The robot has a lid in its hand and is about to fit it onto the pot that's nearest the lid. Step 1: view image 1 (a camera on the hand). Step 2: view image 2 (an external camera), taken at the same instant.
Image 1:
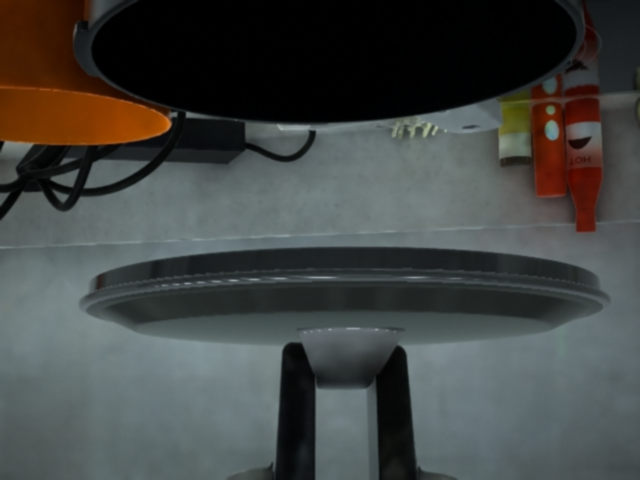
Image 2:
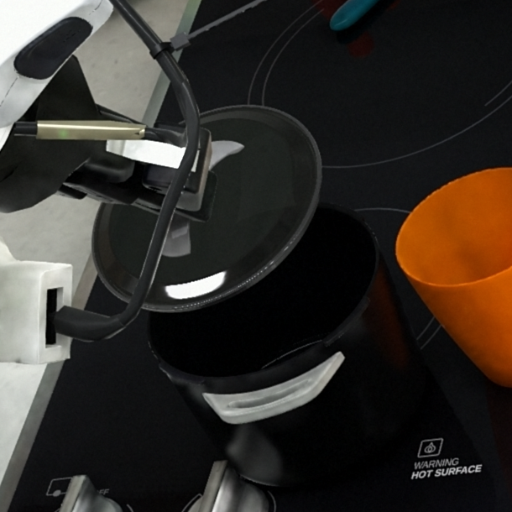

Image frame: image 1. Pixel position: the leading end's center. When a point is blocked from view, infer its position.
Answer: (341, 296)
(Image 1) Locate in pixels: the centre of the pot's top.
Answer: (332, 70)
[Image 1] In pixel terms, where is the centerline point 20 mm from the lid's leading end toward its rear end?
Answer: (341, 385)
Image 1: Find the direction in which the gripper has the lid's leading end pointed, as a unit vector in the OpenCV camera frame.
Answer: [0.00, -0.98, 0.22]
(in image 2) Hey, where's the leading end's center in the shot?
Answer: (209, 211)
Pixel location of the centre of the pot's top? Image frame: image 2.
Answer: (261, 289)
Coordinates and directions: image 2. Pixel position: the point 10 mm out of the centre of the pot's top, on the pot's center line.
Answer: (253, 274)
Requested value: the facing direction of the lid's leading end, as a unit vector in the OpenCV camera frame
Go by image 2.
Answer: [0.42, 0.58, 0.70]
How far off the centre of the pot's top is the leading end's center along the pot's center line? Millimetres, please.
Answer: 55 mm
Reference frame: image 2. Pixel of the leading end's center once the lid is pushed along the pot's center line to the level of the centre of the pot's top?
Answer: (255, 299)
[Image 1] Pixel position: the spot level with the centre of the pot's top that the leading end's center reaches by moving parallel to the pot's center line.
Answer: (334, 62)
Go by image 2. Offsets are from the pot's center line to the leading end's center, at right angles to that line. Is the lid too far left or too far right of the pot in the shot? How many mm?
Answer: Left, 5 mm
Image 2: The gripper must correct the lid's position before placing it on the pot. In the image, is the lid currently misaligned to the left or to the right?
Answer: To the left
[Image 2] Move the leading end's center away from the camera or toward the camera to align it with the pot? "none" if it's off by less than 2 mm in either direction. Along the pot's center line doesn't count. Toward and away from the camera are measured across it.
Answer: away
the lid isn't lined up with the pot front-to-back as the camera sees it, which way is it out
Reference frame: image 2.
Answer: forward, toward the camera
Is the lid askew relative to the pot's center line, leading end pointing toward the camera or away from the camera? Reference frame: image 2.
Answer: away
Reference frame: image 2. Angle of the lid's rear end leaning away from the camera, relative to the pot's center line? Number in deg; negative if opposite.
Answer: -8
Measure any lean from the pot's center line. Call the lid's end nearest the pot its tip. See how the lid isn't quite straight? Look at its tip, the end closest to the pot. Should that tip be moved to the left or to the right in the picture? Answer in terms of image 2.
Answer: Left
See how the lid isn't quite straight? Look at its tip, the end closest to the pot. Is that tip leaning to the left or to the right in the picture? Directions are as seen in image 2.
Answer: Right
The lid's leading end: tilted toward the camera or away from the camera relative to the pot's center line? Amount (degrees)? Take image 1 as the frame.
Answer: away, 10°
